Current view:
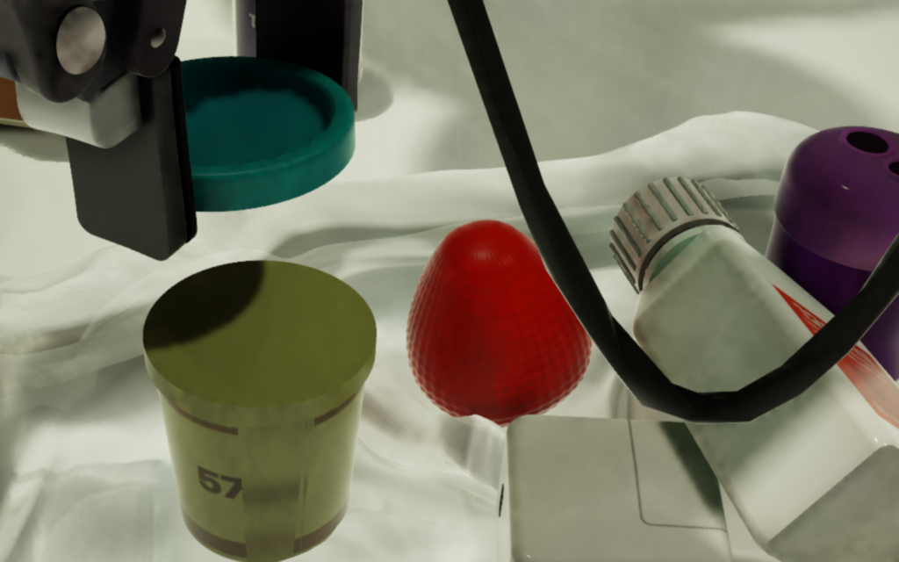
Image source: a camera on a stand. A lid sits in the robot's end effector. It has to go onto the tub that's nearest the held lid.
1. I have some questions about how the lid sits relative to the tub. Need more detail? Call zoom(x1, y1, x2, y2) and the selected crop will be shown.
zoom(0, 30, 470, 500)
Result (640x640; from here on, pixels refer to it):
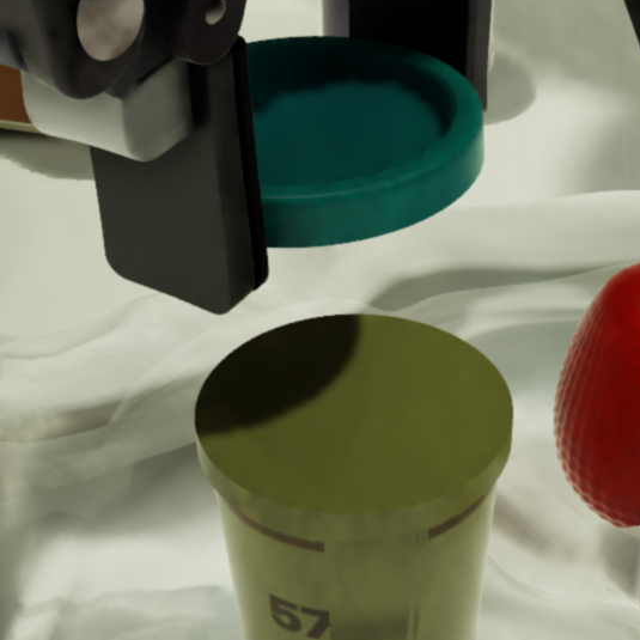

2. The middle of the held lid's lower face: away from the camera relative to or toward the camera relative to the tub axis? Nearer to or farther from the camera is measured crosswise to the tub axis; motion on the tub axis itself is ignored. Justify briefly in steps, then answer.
Bottom at [309, 156], tub at [356, 405]
Gap along the axis ≈ 30.9 mm
Pushed straight on, it lands at [315, 329]
Its miss has a component of 77.8 px away from the camera
Scale that way ≈ 4.05 px/mm
Offset = 77.8 / 4.05 = 19.2 mm
Answer: Away

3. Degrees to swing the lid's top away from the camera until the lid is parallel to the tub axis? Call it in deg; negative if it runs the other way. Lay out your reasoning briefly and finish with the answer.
Bottom at [309, 156]
10 mm back along its center line: [302, 94]
If it were straight, that would be at [306, 95]
The difference has a component of 1.2 px away from the camera
At about 3.42 px/mm, that's 1.2 / 3.42 = 0.4 mm
Its top leans asin(0.4 / 10) = 2° that way, so its bottom points toward the camera
Answer: -2
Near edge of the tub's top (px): [361, 513]
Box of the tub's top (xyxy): [197, 315, 511, 510]
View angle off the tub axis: 51°
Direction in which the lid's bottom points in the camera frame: [-0.01, 0.82, 0.58]
